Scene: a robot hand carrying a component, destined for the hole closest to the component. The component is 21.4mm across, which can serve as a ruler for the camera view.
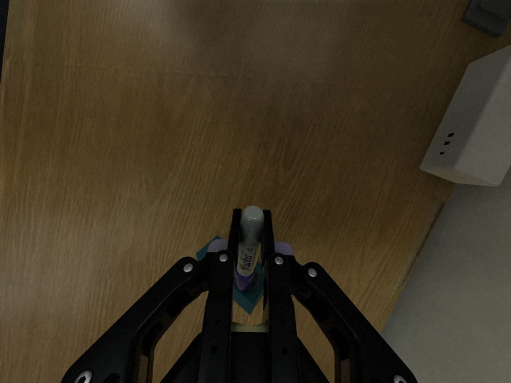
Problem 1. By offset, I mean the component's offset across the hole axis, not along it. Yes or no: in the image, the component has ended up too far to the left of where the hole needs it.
Yes

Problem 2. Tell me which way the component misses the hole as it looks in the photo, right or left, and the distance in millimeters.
Left, 5 millimeters

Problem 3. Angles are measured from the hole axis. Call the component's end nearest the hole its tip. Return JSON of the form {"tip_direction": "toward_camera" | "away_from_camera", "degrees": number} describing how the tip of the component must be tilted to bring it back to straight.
{"tip_direction": "toward_camera", "degrees": 2}

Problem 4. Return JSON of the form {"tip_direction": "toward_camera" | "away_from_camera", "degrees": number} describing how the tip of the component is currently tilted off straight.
{"tip_direction": "away_from_camera", "degrees": 2}

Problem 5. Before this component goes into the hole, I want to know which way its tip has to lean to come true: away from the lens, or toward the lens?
Toward the lens

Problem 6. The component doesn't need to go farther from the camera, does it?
Yes, it does.
